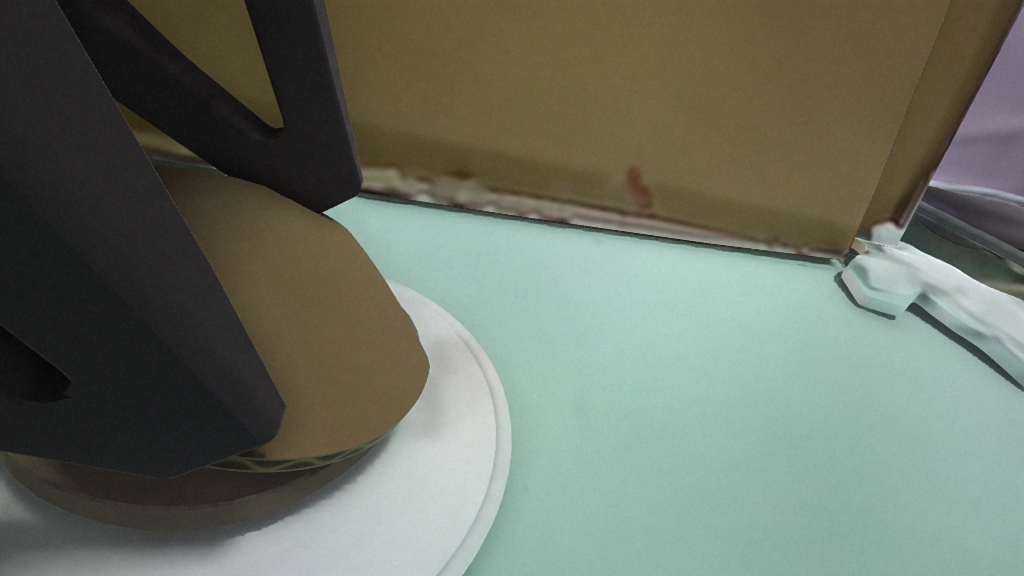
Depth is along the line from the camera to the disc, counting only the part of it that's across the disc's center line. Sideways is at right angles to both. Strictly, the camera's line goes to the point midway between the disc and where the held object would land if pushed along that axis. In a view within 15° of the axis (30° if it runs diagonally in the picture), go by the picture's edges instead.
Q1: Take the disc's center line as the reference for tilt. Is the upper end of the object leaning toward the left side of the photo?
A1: No
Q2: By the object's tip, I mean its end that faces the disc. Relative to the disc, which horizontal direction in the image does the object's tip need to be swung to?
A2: Right
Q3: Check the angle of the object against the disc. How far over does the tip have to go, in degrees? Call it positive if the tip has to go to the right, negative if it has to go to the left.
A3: +19°
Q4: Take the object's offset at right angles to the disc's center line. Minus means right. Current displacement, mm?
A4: -2.5 mm
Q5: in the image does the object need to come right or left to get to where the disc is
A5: left
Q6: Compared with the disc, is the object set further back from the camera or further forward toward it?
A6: Further forward
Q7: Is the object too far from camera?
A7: No
